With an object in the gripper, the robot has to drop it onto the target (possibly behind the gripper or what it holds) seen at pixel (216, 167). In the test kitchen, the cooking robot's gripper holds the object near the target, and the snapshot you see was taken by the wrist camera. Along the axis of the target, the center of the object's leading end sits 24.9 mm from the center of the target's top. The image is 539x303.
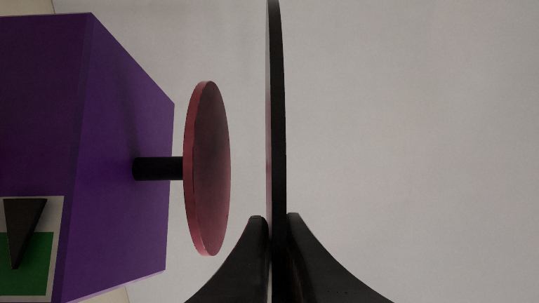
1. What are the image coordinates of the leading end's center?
[267, 165]

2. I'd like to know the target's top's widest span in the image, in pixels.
175 px

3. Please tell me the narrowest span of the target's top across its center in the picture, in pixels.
38 px

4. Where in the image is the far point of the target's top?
[230, 167]

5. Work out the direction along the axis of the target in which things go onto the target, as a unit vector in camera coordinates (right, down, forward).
[-1.00, 0.02, 0.05]

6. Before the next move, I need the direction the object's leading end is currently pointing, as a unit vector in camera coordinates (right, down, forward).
[-1.00, 0.01, -0.02]

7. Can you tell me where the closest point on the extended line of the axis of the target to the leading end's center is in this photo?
[267, 166]

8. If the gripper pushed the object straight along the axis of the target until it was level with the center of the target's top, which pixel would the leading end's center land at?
[216, 166]

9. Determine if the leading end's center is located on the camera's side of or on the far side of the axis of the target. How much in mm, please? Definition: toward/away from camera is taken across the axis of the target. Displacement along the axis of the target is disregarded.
Unclear from this view: somewhere between 2.0 mm to the camera's side and 9.0 mm to the far side. I'd look again from closer, or from another side.

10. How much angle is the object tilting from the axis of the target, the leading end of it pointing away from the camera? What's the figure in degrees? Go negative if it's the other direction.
-4

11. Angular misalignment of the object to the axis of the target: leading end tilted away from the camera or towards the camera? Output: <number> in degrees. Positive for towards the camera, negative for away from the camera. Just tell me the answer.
4

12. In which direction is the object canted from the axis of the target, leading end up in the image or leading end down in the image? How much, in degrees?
up, 1°

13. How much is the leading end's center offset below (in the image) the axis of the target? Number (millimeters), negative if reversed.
-0.7

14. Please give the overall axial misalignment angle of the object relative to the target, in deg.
4°
